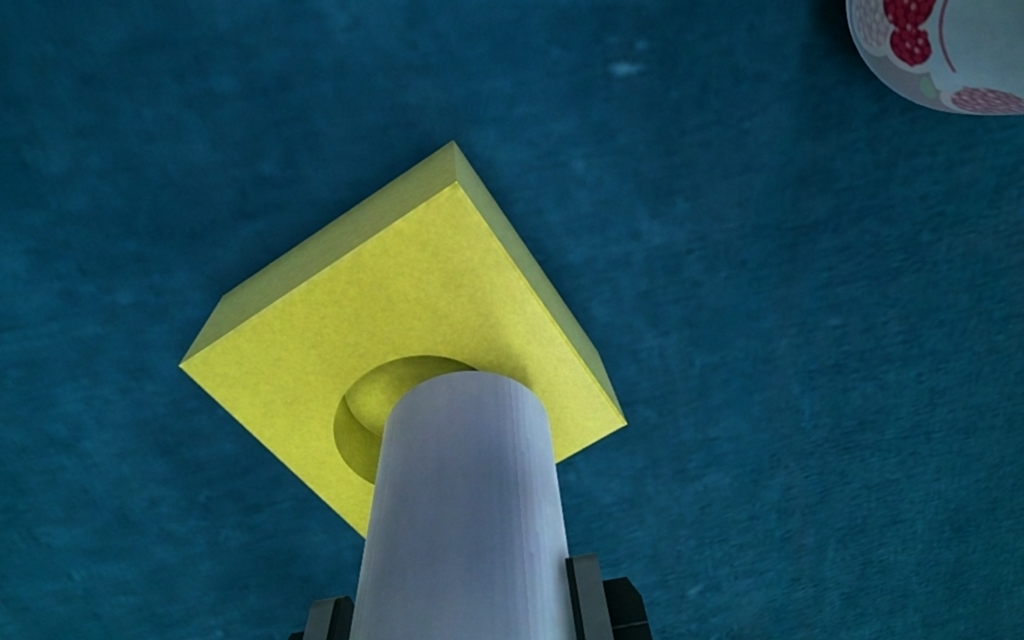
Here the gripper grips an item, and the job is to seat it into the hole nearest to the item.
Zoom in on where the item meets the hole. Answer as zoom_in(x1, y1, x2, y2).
zoom_in(240, 100, 780, 640)
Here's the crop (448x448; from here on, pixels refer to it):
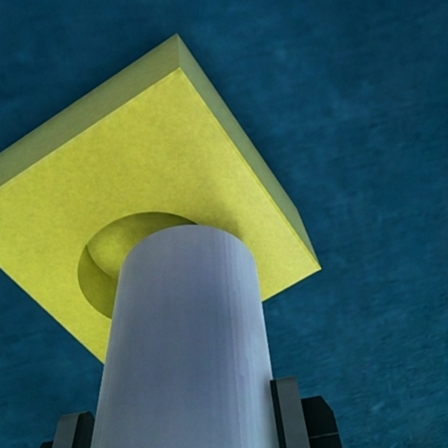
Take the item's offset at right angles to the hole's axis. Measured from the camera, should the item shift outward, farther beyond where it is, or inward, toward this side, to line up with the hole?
Outward
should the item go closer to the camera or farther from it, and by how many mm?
farther from the camera, 5 mm
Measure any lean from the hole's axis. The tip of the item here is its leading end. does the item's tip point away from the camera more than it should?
no
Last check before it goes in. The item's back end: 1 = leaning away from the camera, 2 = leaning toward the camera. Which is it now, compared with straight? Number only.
1
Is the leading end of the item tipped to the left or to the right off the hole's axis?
Right
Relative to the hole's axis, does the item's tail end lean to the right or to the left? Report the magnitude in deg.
3 degrees left
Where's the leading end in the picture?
(188, 279)
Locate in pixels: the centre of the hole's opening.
(150, 272)
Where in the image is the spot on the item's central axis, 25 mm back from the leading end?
(187, 334)
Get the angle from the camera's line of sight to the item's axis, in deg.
41
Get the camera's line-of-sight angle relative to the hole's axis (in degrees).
37
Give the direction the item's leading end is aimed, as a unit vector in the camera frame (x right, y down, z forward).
[-0.05, -0.53, 0.85]
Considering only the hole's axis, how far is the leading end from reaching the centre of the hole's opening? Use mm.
11 mm
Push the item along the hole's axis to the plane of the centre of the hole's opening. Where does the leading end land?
(187, 260)
